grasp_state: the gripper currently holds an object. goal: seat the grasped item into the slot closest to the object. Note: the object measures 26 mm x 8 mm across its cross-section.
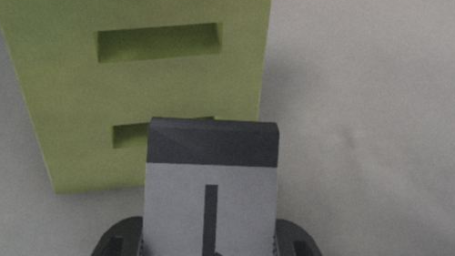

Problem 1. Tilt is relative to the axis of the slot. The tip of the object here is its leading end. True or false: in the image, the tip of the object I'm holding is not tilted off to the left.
True

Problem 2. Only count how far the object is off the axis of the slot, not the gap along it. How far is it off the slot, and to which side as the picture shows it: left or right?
9 mm to the right

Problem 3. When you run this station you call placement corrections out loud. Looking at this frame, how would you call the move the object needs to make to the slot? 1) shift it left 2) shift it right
1

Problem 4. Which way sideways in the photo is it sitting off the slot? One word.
right

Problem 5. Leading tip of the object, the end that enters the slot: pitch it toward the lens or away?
Away

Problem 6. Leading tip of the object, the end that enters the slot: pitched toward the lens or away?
Toward the lens

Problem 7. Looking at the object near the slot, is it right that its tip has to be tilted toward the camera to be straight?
No
